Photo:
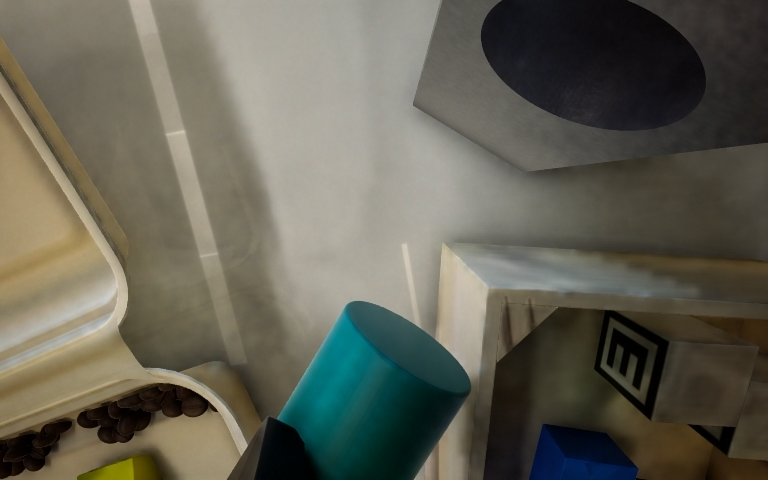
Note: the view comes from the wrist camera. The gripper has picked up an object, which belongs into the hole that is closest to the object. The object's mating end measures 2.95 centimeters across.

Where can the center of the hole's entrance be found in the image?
(573, 73)

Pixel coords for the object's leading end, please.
(408, 340)

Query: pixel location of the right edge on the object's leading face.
(473, 385)

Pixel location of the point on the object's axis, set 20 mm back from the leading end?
(358, 420)

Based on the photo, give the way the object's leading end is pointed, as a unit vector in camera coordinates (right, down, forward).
[0.51, -0.86, -0.07]

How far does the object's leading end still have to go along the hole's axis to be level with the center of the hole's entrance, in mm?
56.5 mm

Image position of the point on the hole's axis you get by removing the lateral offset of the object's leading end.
(403, 342)

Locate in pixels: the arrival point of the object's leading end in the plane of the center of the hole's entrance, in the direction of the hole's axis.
(572, 82)

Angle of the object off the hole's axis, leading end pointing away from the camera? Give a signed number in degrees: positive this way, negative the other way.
5

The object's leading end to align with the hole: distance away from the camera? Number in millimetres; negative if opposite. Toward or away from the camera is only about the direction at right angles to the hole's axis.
-2.6

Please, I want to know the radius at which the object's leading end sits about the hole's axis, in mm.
2.7
